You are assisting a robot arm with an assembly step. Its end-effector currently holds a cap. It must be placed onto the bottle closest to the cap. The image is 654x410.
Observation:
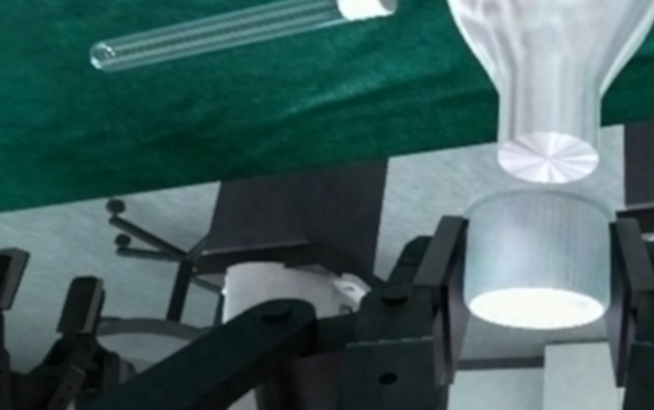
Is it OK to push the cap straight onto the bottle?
No. Move the cap 0.0016 m right and 0.0130 m to the far side. Then push it straight on.
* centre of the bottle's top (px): (548, 160)
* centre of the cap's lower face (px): (539, 217)
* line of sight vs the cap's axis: 65°
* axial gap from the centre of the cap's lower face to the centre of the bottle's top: 0.0223 m
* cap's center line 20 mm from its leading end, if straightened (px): (536, 301)
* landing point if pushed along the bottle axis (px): (542, 133)
